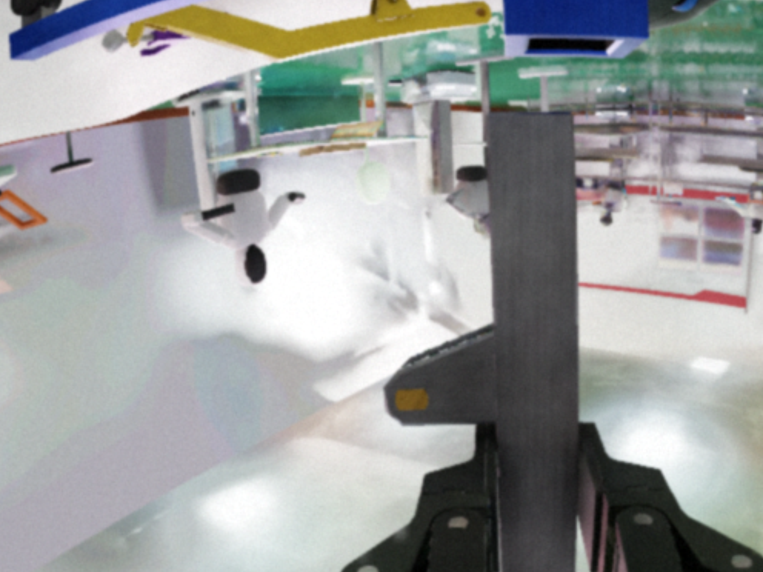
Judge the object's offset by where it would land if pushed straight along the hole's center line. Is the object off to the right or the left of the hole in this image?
The left

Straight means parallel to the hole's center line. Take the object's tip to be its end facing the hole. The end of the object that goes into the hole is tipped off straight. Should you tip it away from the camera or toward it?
toward
